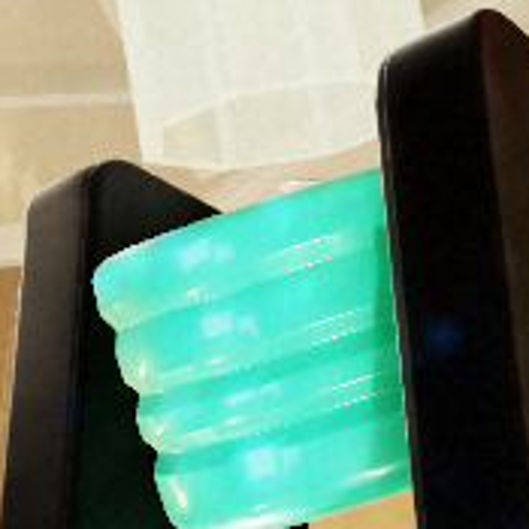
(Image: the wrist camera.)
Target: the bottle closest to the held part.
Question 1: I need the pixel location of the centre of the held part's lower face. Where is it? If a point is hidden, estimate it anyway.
(287, 206)
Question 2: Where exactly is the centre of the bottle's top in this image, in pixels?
(286, 126)
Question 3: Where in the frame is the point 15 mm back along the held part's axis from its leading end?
(360, 433)
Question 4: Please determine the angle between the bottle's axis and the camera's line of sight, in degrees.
74.6 degrees
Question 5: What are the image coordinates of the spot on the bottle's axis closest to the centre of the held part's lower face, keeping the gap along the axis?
(301, 210)
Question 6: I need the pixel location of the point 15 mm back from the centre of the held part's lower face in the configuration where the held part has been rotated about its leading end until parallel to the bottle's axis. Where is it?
(330, 442)
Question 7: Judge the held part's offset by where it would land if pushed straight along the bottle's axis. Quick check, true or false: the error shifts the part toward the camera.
True
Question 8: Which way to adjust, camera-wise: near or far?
Far.
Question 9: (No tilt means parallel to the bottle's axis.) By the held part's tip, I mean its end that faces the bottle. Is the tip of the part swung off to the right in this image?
No.
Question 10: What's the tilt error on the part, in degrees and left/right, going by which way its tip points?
7.4° left
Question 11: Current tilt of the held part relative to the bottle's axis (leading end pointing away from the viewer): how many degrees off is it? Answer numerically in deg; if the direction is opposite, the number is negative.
-8.7
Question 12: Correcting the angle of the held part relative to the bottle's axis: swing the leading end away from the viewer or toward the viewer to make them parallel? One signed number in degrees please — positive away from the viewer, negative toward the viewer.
8.7
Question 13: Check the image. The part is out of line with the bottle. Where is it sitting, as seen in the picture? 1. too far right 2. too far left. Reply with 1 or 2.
2
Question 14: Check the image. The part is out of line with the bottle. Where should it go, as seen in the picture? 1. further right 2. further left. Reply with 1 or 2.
1
